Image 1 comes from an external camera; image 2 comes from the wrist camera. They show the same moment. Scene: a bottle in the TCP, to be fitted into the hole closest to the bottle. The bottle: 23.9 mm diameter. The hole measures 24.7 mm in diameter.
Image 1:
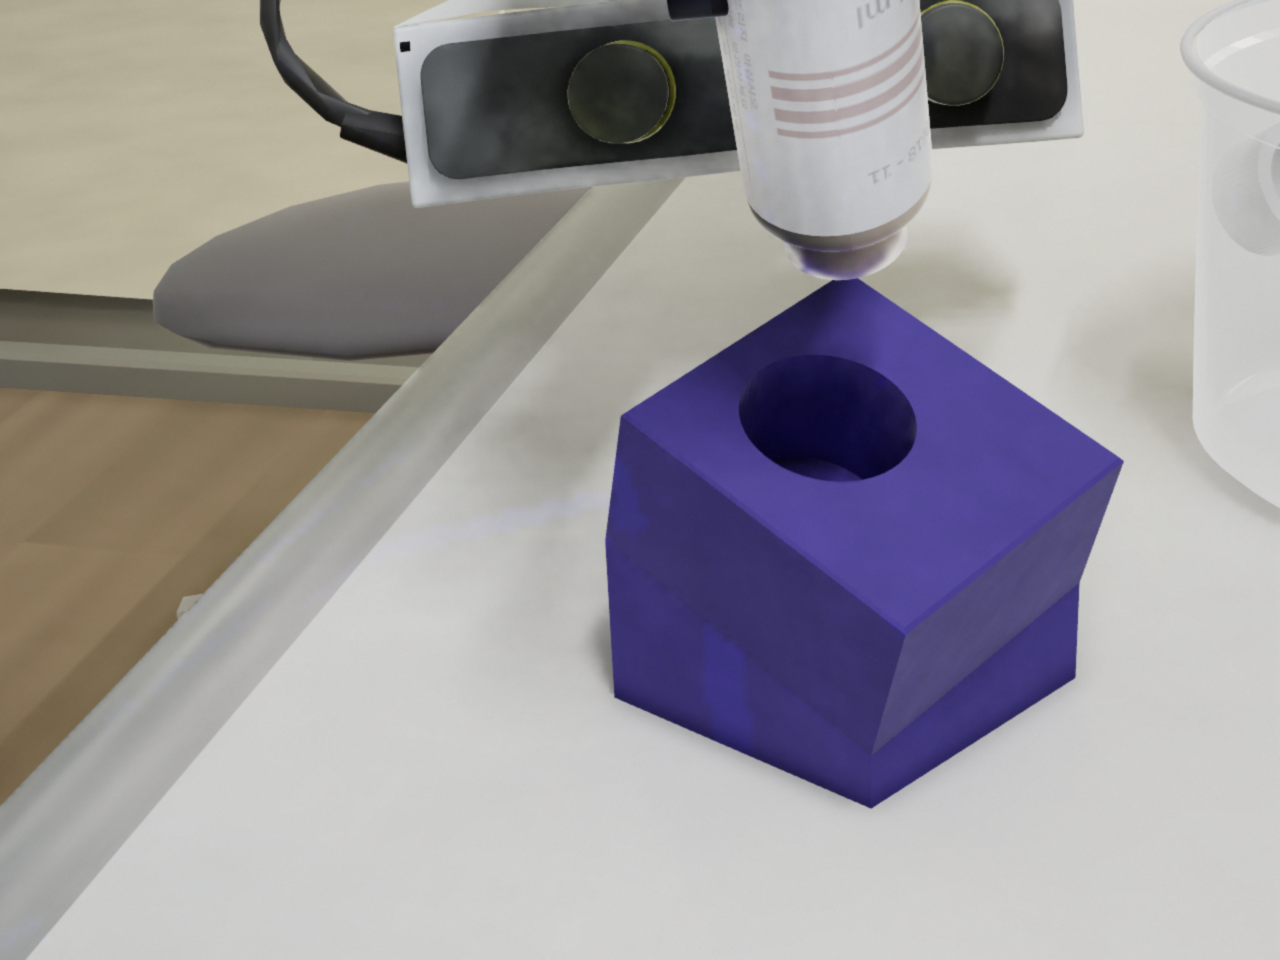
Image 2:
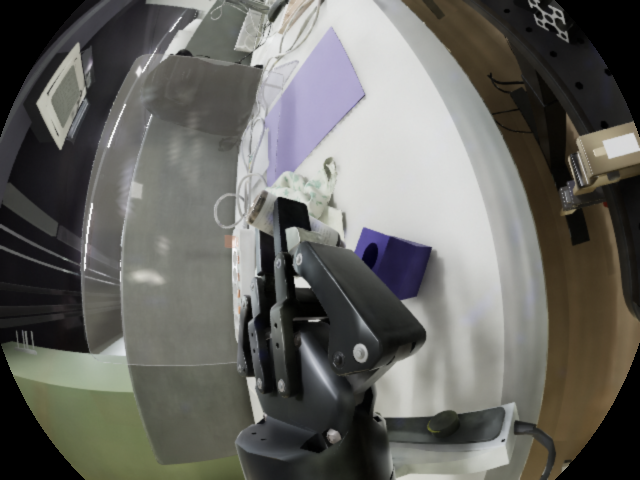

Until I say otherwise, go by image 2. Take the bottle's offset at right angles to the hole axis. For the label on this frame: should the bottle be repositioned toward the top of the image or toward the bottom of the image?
Top
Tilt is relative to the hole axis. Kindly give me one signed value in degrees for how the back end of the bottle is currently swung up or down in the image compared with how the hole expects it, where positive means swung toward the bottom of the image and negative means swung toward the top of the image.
-9°
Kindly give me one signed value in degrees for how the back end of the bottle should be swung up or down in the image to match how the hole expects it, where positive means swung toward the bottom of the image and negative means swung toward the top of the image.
+9°
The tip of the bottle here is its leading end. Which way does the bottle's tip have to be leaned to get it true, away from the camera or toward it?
Toward
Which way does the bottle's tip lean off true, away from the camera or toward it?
Away
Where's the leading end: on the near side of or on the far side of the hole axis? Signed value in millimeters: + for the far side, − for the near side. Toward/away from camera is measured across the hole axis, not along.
-4
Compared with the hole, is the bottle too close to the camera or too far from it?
Too close
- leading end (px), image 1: (845, 238)
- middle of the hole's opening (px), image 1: (827, 416)
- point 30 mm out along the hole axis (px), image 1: (864, 249)
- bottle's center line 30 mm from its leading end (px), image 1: (821, 49)
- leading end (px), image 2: (338, 250)
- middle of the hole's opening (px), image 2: (369, 257)
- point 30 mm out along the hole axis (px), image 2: (335, 246)
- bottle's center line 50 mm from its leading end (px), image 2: (280, 219)
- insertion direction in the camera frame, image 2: [0.92, 0.29, 0.26]
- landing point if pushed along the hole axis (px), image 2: (370, 260)
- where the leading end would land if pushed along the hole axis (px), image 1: (812, 394)
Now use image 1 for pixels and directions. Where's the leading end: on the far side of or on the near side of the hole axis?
far side
